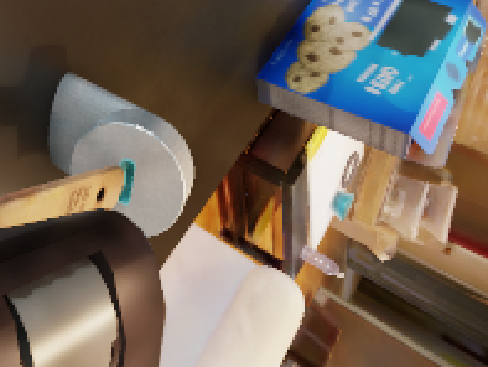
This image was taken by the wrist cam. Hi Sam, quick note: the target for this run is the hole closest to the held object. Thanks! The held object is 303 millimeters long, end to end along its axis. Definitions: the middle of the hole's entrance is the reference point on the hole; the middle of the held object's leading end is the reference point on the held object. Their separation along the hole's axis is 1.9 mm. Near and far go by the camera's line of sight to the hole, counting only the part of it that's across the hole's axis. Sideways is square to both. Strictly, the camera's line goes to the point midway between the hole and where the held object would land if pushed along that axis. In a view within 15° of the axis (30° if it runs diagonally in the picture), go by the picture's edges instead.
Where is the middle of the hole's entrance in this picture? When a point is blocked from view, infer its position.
(124, 181)
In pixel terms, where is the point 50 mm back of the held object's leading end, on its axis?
(56, 207)
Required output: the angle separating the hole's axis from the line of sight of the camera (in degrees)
36°
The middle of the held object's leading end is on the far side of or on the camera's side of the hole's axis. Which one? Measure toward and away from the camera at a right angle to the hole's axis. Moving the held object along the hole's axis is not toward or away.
Far side
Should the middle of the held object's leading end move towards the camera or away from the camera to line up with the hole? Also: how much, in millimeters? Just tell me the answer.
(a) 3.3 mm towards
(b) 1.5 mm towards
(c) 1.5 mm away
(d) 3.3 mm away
a
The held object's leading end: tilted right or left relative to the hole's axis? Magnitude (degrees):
Right, 17°
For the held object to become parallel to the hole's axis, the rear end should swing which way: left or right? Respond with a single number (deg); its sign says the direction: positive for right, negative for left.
17
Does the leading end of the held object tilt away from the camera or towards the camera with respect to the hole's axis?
Away
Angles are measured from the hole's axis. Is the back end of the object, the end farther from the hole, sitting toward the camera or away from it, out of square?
Toward the camera
